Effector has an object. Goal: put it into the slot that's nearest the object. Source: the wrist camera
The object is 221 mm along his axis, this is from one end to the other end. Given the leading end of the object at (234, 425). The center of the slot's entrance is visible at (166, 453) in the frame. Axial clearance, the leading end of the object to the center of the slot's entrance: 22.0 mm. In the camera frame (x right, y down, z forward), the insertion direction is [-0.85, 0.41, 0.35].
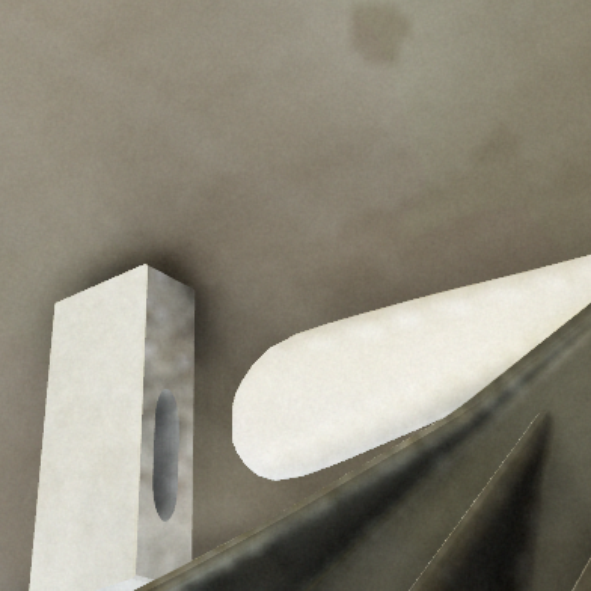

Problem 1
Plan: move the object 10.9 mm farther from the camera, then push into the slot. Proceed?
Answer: Yes. It's already straight, so go ahead.
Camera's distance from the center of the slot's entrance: 22.0 cm
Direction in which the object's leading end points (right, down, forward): [-0.83, 0.40, 0.38]
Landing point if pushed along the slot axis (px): (123, 466)
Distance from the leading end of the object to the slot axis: 10.9 mm
